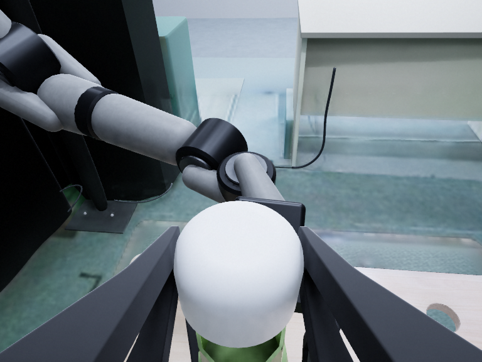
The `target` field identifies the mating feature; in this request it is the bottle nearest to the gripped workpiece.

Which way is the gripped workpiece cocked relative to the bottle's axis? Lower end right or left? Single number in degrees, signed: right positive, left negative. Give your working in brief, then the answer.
Lower end at (238, 287)
30 mm back along its center line: (239, 235)
If it were straight, that would be at (234, 234)
The difference has a component of 5.1 px right
At about 3.21 px/mm, that's 5.1 / 3.21 = 1.6 mm
Its upper end leans asin(1.6 / 30) = 3° that way, so its lower end points left
So: -3
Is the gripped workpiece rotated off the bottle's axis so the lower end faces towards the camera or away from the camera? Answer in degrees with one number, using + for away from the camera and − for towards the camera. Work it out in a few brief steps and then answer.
Lower end at (238, 287)
30 mm back along its center line: (239, 235)
If it were straight, that would be at (234, 234)
The difference has a component of 1.2 px towards the camera
At about 2.47 px/mm, that's 1.2 / 2.47 = 0.5 mm
Its upper end leans asin(0.5 / 30) = 1° that way, so its lower end points away from the camera
So: 1
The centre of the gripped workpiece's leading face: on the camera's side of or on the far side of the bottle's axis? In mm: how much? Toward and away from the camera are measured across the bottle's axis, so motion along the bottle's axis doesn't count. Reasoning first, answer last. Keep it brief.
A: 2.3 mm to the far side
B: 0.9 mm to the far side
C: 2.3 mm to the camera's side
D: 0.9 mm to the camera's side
Lower end at (238, 287), bottle at (240, 325)
Gap along the axis ≈ 24.2 mm
Pushed straight on, it lands at (240, 320)
Its miss has a component of 5.3 px away from the camera
Scale that way ≈ 2.34 px/mm
Offset = 5.3 / 2.34 = 2.3 mm
So: A
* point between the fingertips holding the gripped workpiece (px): (239, 239)
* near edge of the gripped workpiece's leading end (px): (242, 348)
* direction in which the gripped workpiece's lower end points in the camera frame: [-0.02, 0.75, 0.66]
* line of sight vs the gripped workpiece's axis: 31°
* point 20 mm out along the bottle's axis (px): (238, 299)
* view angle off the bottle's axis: 26°
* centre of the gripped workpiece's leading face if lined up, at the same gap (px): (238, 293)
